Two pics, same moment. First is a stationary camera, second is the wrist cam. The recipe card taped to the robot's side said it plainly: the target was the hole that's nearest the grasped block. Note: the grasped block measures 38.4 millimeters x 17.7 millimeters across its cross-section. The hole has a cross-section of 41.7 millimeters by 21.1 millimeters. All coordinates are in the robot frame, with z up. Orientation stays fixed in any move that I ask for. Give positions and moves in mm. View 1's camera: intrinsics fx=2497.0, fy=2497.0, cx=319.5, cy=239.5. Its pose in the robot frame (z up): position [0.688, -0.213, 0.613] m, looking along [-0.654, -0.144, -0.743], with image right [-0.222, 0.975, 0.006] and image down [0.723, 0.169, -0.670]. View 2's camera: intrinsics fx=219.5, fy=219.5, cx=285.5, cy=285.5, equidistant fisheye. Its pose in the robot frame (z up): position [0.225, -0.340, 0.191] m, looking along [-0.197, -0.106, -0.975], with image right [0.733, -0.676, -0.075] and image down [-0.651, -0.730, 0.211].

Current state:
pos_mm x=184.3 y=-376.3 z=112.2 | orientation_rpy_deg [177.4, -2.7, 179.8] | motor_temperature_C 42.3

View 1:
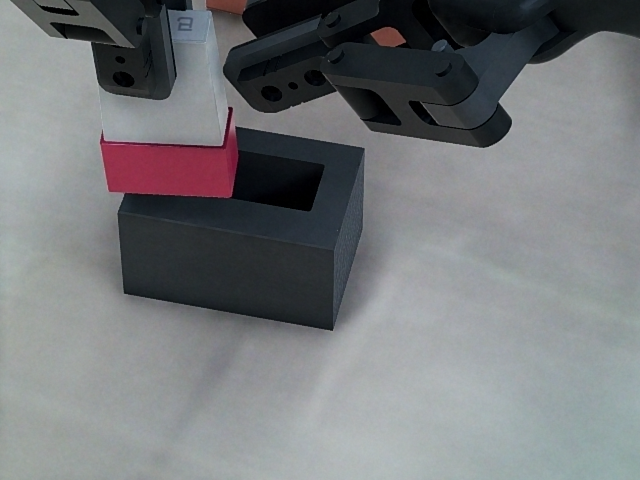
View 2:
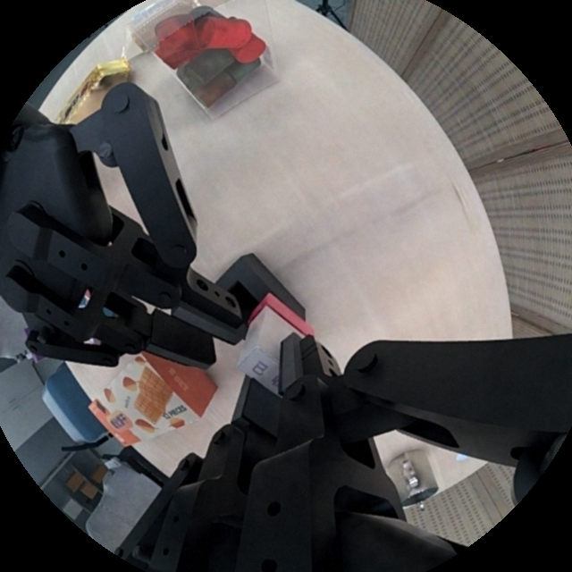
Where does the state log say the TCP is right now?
x=184.3 y=-376.3 z=112.2

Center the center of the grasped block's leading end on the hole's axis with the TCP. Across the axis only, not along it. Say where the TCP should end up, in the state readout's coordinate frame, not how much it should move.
x=164.3 y=-356.0 z=112.2

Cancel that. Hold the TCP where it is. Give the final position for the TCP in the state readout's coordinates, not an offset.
x=184.3 y=-376.3 z=112.2
